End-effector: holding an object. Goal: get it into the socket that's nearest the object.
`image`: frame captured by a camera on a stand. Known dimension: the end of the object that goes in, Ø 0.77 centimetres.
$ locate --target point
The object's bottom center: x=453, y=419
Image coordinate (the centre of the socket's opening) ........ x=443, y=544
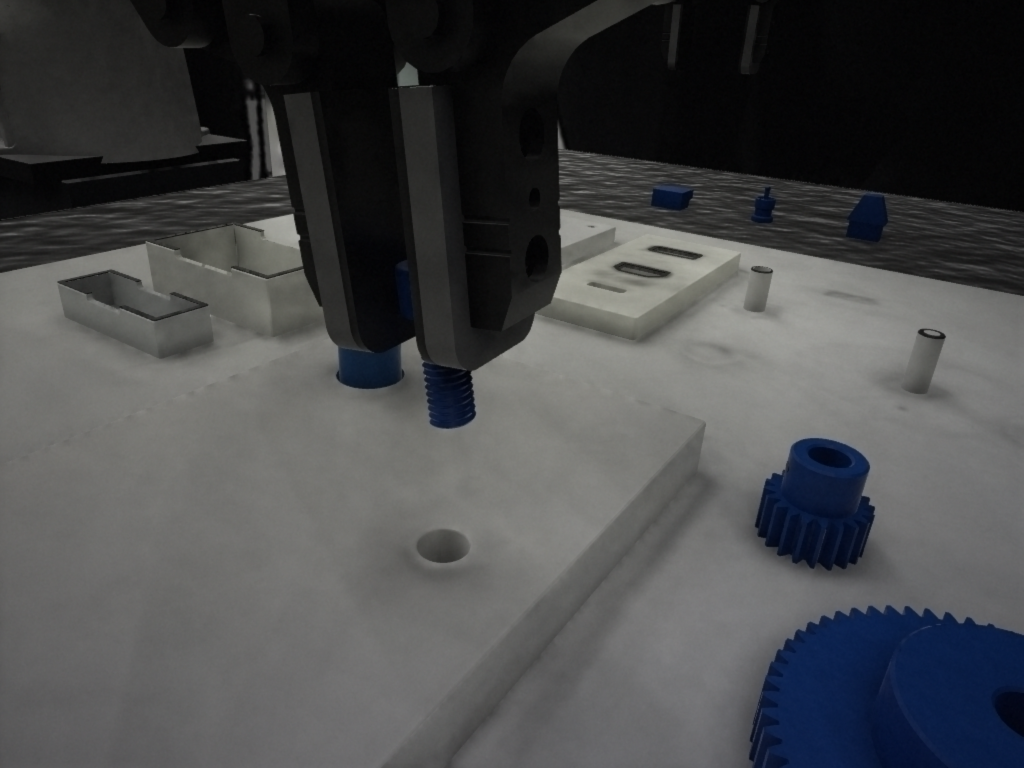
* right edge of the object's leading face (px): x=476, y=417
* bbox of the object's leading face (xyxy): [429, 410, 476, 429]
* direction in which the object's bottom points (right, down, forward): [0.08, 0.93, 0.37]
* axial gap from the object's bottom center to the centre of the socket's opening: 21.8 mm
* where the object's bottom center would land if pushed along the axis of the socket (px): x=451, y=527

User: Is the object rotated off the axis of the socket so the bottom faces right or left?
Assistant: right

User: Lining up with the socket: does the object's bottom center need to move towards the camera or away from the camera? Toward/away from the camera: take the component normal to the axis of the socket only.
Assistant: towards
